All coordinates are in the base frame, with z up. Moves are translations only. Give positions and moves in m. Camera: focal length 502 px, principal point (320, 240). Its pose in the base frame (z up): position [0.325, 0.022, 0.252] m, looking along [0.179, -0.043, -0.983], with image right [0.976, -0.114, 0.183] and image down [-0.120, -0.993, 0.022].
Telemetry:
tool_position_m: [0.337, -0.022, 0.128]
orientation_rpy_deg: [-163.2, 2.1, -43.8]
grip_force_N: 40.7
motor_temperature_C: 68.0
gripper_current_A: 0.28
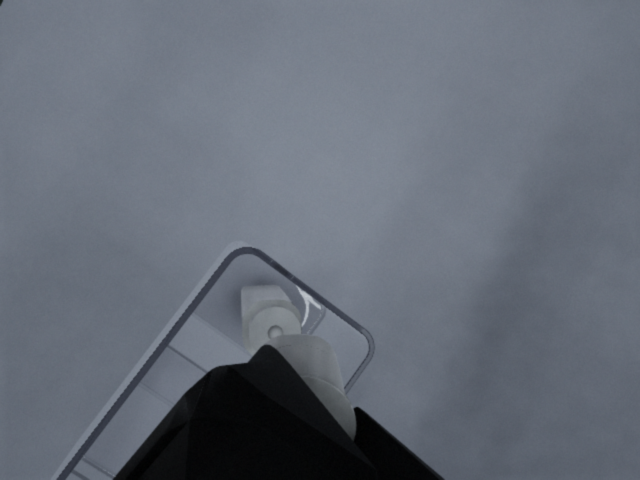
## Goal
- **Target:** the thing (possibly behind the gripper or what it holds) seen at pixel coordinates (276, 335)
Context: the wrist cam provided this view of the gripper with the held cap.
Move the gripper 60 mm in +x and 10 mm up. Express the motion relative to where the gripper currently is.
[0.060, 0.000, 0.010]

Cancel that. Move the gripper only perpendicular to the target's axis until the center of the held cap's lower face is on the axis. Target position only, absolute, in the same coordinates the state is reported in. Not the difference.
[0.336, -0.020, 0.128]
